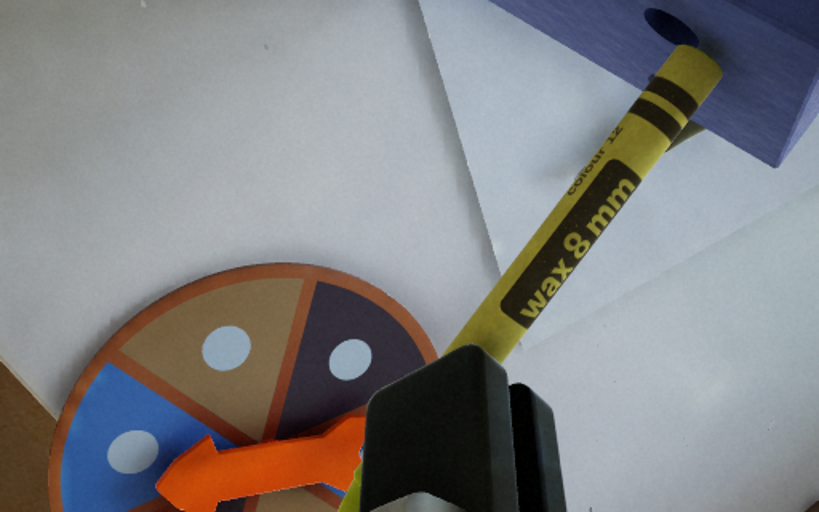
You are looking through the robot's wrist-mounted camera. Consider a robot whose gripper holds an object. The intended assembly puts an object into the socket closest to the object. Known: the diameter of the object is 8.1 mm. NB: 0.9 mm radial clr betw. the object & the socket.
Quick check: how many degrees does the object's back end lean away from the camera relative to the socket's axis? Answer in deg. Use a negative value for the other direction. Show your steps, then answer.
If it were straight, the object would be seen about 70° from end-on
It's seen about 73° from end-on
Its back end leans 73 - 70 = 3° away from the camera, so its leading end points toward the camera
=> +3

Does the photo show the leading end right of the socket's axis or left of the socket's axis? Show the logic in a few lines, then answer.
Leading end at [700, 59], socket at [671, 29]
Gap along the axis ≈ 2.2 mm
Pushed straight in, it lands at [709, 47]
Its miss has a component of 42.3 px right
Scale that way ≈ 6.67 px/mm
Offset = 42.3 / 6.67 = 6.3 mm
=> right

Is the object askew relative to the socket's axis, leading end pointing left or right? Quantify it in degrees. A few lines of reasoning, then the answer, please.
Leading end at [700, 59]
50 mm back along its center line: [498, 324]
If it were straight, that would be at [502, 328]
The difference has a component of 5.6 px left
At about 6.62 px/mm, that's 5.6 / 6.62 = 0.8 mm
Its back end leans asin(0.8 / 50) = 1° that way, so its leading end points right
=> right, 1°

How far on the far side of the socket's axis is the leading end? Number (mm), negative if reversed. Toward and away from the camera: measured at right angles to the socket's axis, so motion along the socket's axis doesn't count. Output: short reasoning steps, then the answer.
Leading end at [700, 59], socket at [671, 29]
Gap along the axis ≈ 2.2 mm
Pushed straight in, it lands at [709, 47]
Its miss has a component of 5.8 px toward the camera
Scale that way ≈ 2.47 px/mm
Offset = 5.8 / 2.47 = 2.3 mm
=> -2.3

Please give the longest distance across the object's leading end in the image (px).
55 px

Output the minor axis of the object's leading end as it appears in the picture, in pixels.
17 px

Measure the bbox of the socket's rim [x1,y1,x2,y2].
[643, 8, 699, 49]

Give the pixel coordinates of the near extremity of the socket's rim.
[677, 18]

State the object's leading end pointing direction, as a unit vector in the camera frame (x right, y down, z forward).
[0.60, -0.80, -0.07]

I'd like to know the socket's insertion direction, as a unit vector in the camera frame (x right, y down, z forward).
[0.59, -0.81, -0.03]

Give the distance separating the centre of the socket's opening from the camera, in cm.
13.9 cm
